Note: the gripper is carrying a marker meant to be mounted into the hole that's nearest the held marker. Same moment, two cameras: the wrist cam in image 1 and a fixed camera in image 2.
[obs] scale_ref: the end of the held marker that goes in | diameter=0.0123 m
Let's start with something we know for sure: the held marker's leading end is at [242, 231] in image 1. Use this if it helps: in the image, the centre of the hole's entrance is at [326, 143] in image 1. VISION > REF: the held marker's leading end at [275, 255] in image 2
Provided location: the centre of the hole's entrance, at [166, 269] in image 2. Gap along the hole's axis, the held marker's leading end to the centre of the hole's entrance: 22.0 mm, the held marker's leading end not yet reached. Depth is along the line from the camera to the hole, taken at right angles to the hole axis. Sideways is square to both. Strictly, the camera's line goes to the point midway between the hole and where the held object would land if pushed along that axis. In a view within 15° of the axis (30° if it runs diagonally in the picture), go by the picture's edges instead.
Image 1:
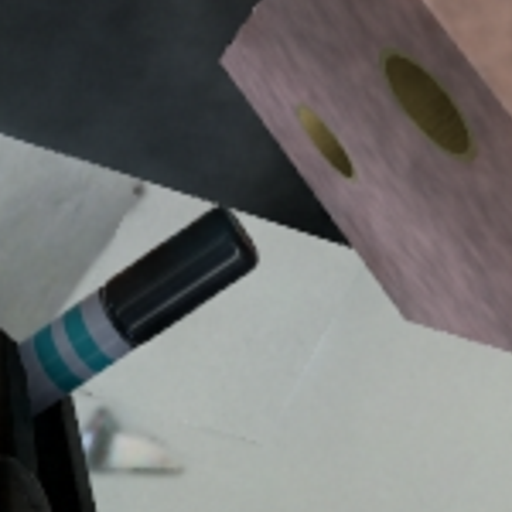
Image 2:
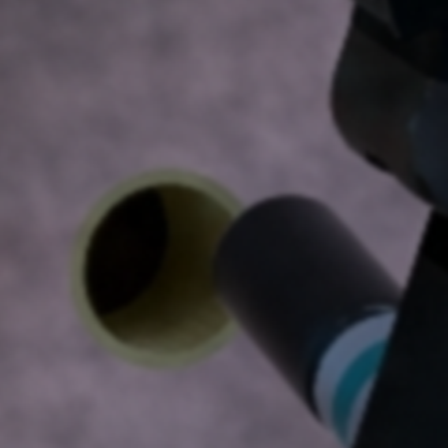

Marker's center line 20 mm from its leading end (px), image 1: [147, 297]
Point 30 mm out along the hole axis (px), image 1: [191, 243]
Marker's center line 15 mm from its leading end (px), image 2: [337, 327]
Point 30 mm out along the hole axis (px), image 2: [275, 317]
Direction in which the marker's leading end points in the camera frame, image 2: [-0.38, -0.43, 0.82]
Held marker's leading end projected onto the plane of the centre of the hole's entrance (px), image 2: [195, 221]
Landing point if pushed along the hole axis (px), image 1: [342, 157]

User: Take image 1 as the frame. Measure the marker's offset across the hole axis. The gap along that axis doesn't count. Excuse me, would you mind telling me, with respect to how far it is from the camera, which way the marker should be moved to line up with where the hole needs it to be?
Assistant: Farther from the camera

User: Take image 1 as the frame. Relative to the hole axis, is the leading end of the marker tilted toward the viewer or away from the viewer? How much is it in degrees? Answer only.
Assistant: Toward, 16°
